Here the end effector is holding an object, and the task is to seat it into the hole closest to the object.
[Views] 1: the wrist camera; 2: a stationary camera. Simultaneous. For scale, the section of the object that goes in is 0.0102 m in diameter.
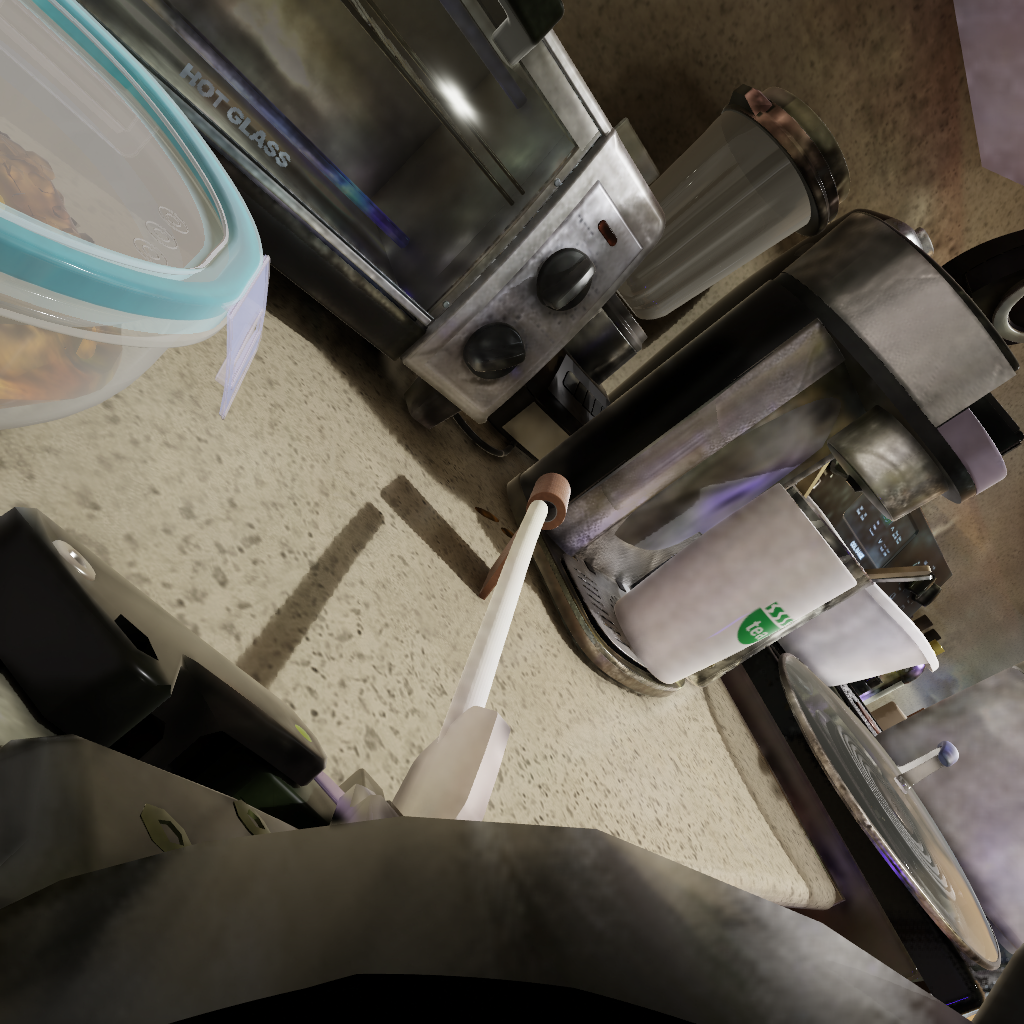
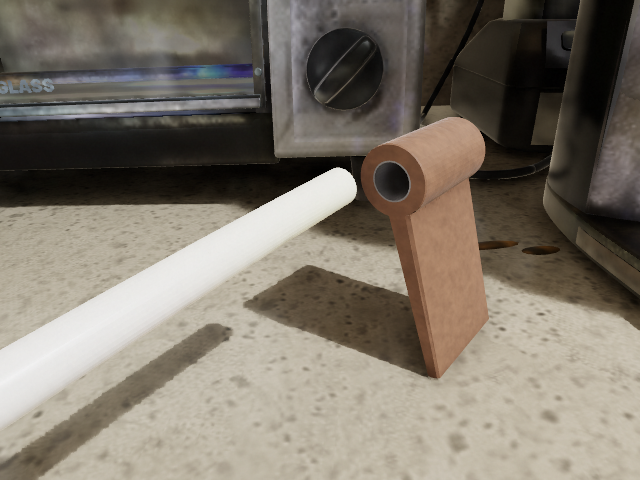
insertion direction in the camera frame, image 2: [0.63, -0.36, 0.69]
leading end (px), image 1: (539, 508)
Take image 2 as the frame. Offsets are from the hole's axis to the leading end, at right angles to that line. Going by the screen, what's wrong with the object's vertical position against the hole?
It's high
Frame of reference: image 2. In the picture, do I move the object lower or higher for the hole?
Move it lower in the picture.
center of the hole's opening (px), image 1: (545, 511)
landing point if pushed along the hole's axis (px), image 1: (541, 500)
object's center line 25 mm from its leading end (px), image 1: (530, 525)
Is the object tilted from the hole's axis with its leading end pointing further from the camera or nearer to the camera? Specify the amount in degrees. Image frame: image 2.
nearer, 2.7°
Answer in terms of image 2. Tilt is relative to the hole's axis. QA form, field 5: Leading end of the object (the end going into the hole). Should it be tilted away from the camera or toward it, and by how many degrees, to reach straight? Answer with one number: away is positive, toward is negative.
2.7°
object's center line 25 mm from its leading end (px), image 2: (281, 219)
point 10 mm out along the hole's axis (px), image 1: (544, 517)
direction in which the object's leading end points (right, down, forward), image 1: [0.20, -0.34, 0.92]
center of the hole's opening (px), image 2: (391, 181)
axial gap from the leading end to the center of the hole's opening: 13.9 mm
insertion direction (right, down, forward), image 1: [0.14, -0.31, 0.94]
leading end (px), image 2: (344, 183)
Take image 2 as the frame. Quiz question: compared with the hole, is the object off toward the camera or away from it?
Away from it
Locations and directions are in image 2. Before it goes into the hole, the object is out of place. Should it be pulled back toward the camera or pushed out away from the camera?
Pulled back
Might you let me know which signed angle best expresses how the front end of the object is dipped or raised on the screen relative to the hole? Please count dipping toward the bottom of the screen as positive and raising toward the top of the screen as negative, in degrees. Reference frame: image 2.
-3.0°
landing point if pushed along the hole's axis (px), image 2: (373, 170)
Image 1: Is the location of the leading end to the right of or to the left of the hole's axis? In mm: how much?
left, 3.8 mm
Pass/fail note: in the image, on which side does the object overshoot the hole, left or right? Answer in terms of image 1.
Left
